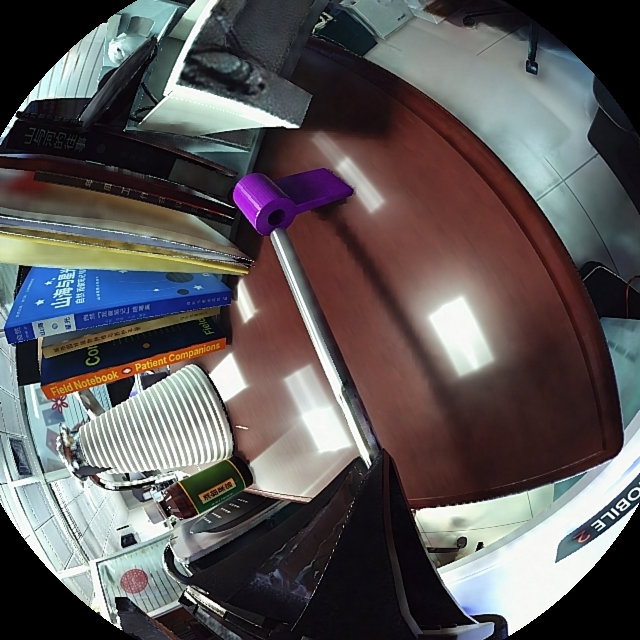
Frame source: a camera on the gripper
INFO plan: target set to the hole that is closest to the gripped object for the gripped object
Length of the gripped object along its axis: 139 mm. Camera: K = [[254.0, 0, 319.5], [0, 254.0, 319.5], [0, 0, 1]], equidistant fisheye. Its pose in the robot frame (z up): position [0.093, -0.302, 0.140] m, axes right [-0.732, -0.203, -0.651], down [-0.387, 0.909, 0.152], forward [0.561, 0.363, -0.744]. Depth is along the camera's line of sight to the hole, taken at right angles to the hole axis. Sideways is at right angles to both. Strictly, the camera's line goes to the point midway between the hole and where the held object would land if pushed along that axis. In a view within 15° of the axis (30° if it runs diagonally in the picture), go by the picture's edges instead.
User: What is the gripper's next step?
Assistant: Tilt the gripped object's tail end 13.2 degrees right, pivoting on its leading end. Move the gripped object 4.6 mm right and 4.6 mm closer to the camera. Then push it straight in.

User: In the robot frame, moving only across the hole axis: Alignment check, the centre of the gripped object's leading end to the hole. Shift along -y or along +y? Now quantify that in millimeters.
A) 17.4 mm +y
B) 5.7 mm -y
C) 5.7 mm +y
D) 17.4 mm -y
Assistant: B

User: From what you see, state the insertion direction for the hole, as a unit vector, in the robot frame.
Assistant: [0.90, -0.44, 0.00]

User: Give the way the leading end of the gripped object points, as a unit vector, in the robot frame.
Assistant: [0.78, -0.61, -0.11]
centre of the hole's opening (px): (276, 217)
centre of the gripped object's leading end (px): (277, 231)
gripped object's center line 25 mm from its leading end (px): (292, 265)
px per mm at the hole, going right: 1.8
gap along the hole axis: 4.4 mm
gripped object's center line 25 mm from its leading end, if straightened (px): (301, 259)
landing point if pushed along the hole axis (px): (274, 227)
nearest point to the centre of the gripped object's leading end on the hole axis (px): (280, 221)
